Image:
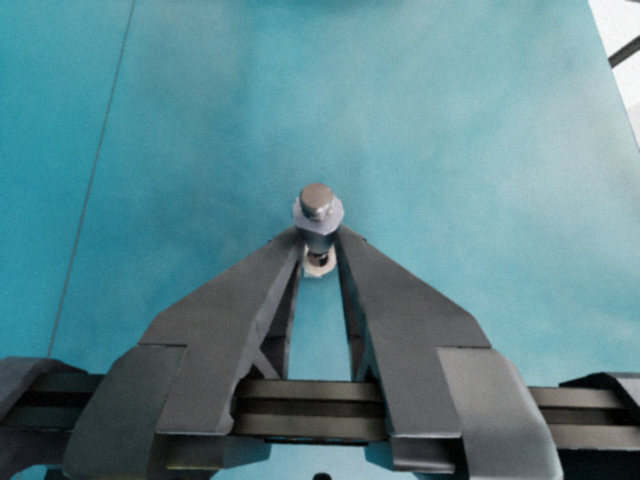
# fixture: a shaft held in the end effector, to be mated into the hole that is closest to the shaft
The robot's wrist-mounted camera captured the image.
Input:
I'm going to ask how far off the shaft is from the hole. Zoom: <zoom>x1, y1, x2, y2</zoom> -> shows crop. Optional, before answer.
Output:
<zoom>270, 190, 370, 290</zoom>
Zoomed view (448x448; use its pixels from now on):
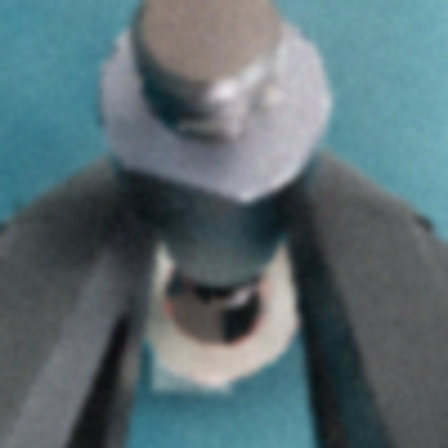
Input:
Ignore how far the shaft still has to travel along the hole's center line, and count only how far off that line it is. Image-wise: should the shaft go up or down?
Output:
Down
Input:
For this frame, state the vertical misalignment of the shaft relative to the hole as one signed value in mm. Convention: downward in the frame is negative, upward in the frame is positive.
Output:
+2.5 mm
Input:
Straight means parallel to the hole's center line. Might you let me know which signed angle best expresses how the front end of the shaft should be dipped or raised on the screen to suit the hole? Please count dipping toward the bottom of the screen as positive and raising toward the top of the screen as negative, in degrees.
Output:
-6°
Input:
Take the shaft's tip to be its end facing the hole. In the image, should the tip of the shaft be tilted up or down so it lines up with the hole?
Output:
up
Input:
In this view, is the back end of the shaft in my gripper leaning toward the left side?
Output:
Yes
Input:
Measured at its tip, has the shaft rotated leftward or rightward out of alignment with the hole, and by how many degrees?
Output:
Rightward, 7°
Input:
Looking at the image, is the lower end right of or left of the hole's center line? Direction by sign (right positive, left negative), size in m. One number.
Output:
0.0003
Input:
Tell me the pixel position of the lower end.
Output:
(224, 269)
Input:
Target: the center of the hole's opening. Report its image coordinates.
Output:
(218, 294)
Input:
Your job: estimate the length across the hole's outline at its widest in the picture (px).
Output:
104 px
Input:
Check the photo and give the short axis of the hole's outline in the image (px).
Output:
102 px
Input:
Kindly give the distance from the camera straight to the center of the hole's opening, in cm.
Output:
13.9 cm
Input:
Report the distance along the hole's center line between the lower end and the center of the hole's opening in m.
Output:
Can't tell exactly from nearly end-on: roughly 0.0000 to 0.0130 m. A side view would settle it.
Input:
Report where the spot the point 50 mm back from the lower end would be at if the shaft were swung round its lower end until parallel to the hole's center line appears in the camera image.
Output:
(284, 180)
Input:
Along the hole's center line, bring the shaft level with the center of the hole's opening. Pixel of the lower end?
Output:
(219, 277)
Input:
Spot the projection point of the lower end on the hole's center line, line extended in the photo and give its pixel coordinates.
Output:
(223, 287)
